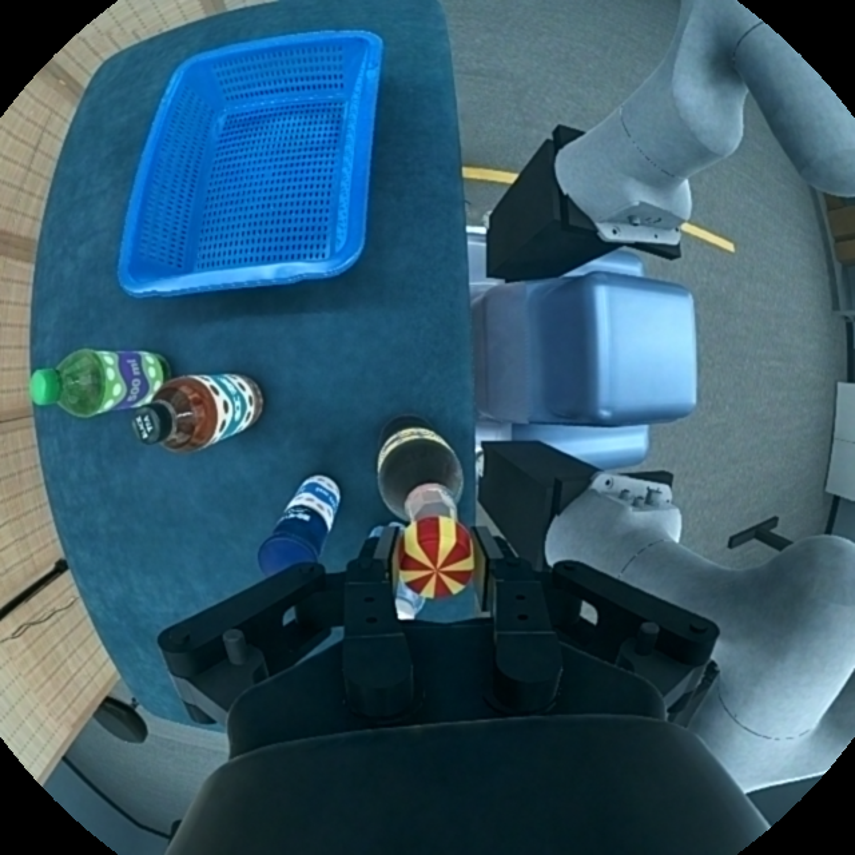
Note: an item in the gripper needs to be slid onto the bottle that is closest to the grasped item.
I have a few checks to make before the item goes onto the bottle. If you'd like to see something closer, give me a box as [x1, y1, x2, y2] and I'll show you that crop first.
[380, 460, 520, 600]
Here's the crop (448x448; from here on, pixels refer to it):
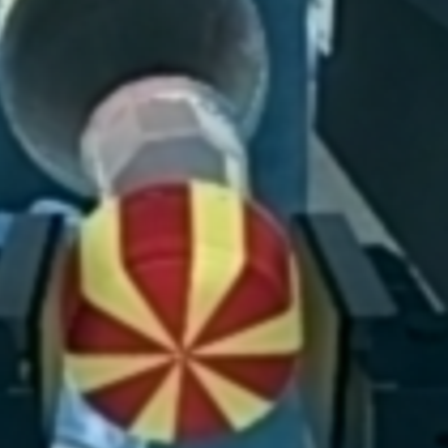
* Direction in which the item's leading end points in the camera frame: [-0.01, -0.19, 0.98]
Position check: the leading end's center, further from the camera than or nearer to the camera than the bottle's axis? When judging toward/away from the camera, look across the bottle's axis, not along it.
Nearer
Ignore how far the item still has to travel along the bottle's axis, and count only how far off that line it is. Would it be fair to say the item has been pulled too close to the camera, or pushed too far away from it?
pulled
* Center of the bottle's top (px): (177, 196)
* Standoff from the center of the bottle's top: 38.9 mm
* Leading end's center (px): (178, 283)
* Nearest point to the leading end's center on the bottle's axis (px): (216, 306)
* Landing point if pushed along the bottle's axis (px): (146, 176)
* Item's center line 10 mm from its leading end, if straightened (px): (189, 319)
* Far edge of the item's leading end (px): (209, 374)
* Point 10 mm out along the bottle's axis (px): (186, 220)
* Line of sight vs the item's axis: 29.8°
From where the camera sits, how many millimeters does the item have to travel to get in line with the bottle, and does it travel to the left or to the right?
3.9 mm, to the right
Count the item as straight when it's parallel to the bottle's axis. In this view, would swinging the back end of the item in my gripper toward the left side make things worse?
Yes
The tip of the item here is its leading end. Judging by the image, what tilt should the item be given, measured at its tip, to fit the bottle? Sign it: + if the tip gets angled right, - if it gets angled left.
-6.7°
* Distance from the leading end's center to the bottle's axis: 6.6 mm
